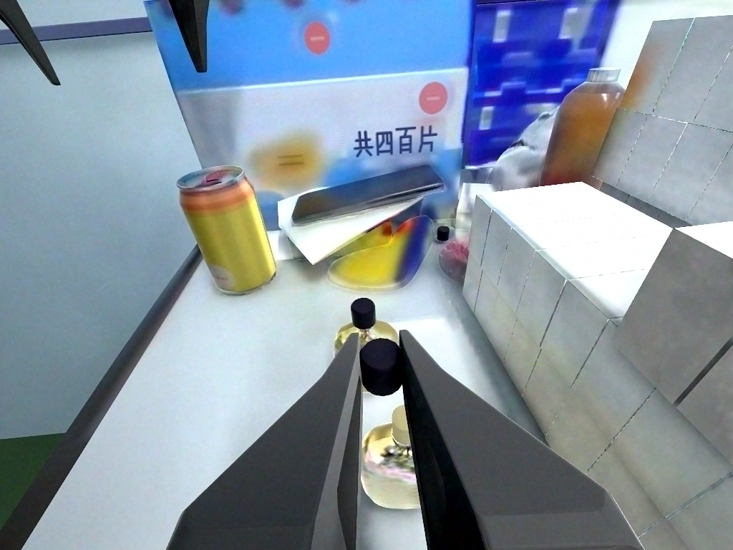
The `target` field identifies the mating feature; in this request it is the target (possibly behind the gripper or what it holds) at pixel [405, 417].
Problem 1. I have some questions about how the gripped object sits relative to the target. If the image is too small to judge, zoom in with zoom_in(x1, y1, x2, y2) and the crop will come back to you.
zoom_in(310, 330, 460, 480)
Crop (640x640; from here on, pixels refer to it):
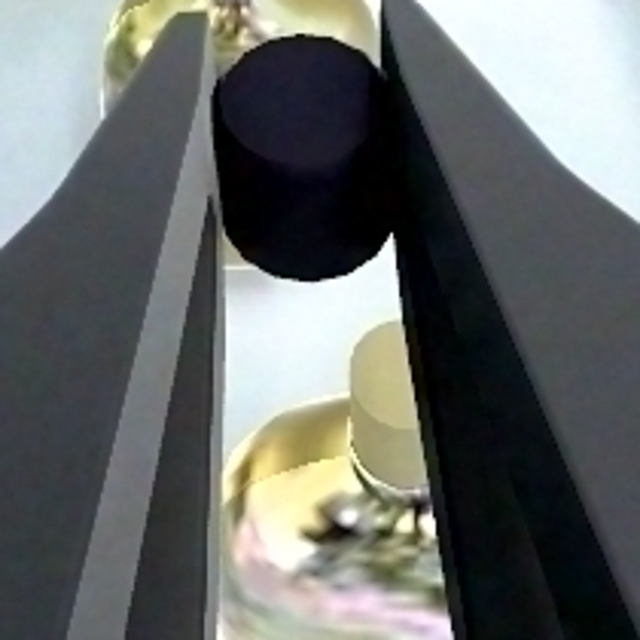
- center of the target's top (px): [406, 372]
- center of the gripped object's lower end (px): [308, 206]
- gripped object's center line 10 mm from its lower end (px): [304, 129]
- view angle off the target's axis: 29.7°
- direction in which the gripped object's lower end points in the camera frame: [0.07, 0.81, 0.58]
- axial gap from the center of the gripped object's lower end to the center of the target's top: 31.6 mm
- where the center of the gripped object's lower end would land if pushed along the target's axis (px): [322, 403]
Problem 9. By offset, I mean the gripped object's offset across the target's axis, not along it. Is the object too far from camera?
No
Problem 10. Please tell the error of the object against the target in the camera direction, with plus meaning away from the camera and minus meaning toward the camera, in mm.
-3.2 mm
